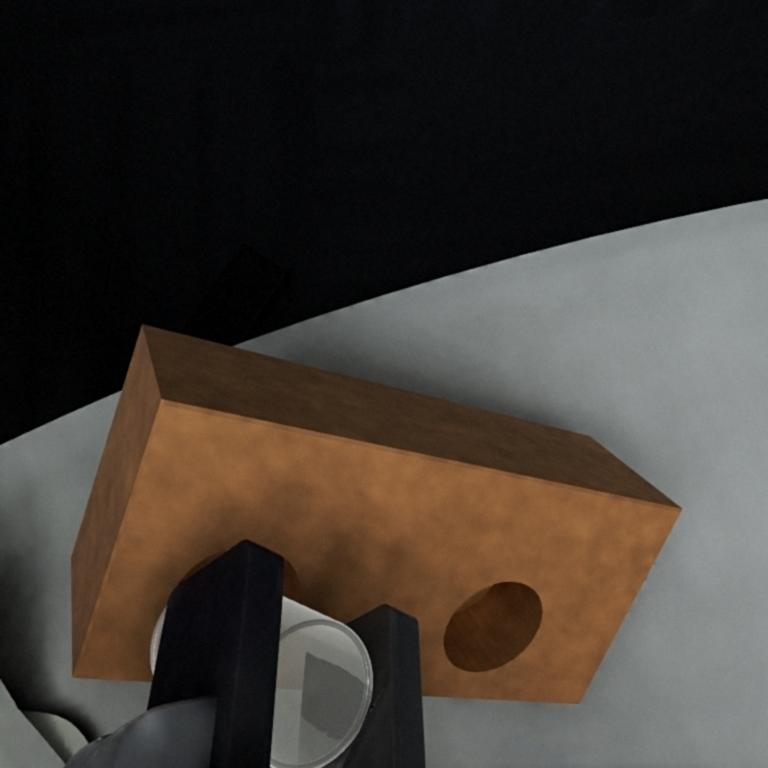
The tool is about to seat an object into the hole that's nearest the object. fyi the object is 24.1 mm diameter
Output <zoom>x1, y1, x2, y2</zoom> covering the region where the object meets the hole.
<zoom>0, 388, 380, 768</zoom>
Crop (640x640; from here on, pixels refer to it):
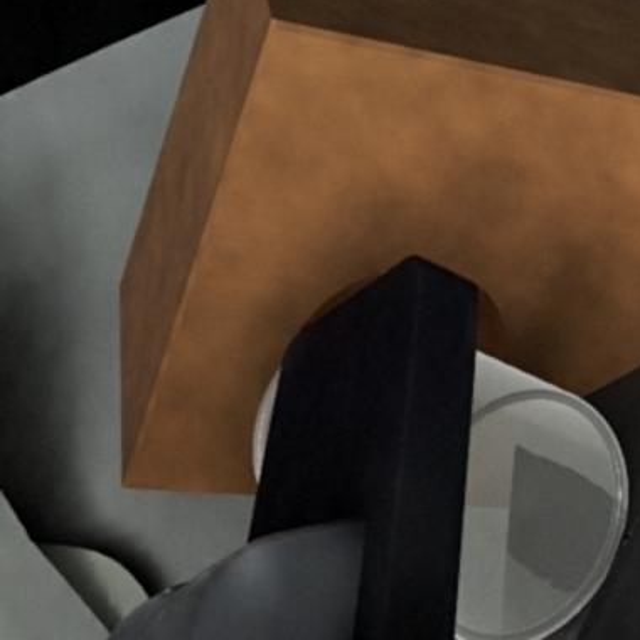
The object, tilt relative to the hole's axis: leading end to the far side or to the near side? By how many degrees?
Far side, 20°
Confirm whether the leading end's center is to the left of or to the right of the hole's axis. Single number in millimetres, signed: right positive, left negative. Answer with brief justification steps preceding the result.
Leading end at [363, 427], hole at [399, 360]
Gap along the axis ≈ 8.4 mm
Pushed straight in, it lands at [350, 378]
Its miss has a component of 51.4 px left
Scale that way ≈ 9.22 px/mm
Offset = 51.4 / 9.22 = 5.6 mm
So: -5.6
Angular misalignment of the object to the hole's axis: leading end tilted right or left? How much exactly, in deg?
Left, 20°
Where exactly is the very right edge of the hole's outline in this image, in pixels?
[504, 325]
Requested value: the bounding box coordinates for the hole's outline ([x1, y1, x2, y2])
[286, 267, 505, 449]
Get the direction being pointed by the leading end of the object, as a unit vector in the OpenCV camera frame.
[-0.59, 0.03, 0.81]
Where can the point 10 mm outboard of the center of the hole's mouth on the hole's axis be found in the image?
[416, 418]
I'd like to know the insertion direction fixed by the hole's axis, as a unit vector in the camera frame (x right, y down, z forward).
[-0.34, -0.38, 0.86]
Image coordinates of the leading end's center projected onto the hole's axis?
[413, 408]
